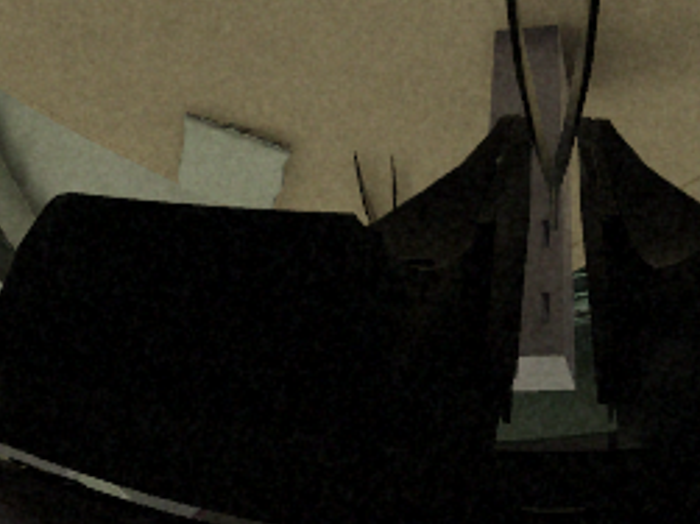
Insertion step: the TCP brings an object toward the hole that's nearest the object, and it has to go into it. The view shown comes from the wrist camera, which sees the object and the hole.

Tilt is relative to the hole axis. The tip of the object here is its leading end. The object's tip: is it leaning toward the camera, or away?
away
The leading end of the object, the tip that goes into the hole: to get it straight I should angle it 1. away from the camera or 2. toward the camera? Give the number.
2
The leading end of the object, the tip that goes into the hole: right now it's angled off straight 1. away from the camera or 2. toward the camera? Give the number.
1
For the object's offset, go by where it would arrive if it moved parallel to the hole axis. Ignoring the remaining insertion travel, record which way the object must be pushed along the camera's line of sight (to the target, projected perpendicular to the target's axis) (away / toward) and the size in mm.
Away, 2.3 mm
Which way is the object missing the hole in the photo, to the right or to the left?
It's missing it to the right.
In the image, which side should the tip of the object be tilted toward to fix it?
Right
